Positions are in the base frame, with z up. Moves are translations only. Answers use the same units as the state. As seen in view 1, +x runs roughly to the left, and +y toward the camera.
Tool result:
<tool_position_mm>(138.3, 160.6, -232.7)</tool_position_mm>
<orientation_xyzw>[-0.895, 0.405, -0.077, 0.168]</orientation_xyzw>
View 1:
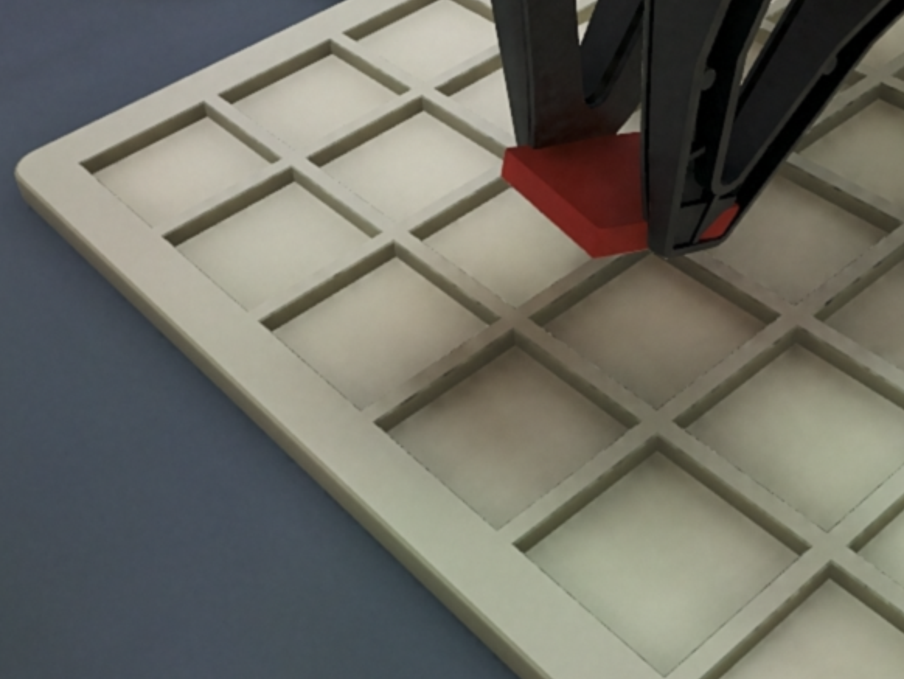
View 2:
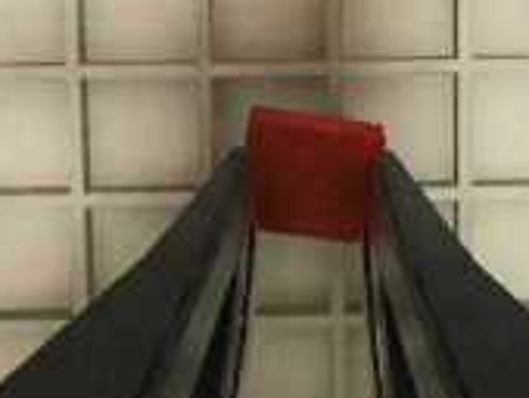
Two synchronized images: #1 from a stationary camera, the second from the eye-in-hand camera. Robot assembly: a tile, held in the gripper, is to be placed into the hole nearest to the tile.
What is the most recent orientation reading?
[-0.895, 0.405, -0.077, 0.168]

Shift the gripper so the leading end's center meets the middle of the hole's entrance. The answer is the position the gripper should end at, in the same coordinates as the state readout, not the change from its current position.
(133.1, 167.3, -249.0)
